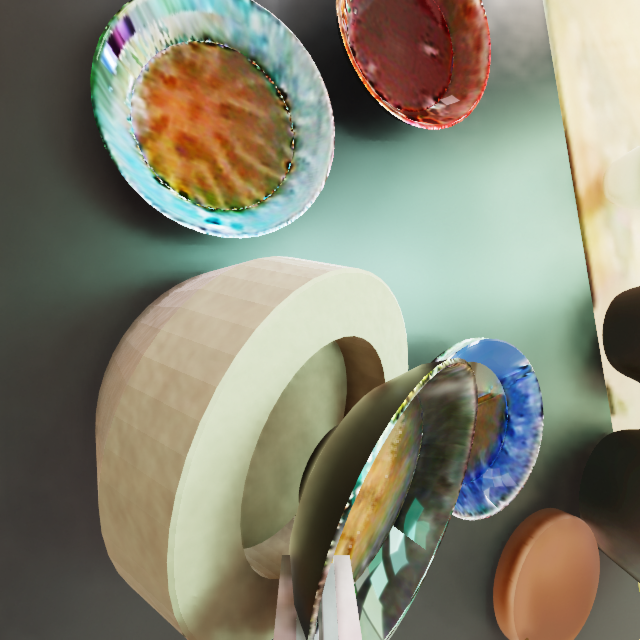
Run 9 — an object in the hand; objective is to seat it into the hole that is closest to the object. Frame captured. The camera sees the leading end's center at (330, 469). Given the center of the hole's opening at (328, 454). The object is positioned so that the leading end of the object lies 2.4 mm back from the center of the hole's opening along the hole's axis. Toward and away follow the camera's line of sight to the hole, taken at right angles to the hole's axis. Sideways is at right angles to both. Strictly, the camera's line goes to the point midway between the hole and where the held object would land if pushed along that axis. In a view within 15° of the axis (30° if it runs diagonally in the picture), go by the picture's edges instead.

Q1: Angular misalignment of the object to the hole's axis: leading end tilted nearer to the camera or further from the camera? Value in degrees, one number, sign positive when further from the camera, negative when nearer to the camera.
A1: 0
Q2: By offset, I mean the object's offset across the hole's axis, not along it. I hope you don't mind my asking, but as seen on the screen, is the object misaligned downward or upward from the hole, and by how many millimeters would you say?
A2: Downward, 4 mm
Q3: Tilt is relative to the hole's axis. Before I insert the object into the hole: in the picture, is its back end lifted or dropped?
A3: Dropped
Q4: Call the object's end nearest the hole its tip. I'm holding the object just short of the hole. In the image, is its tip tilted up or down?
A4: Up
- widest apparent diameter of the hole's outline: 258 px
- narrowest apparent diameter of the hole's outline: 114 px
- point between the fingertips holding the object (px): (314, 575)
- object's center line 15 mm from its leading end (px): (374, 493)
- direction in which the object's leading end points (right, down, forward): [-0.78, -0.25, 0.57]
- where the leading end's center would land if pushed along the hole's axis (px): (323, 465)
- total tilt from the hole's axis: 3°
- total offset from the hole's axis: 4 mm
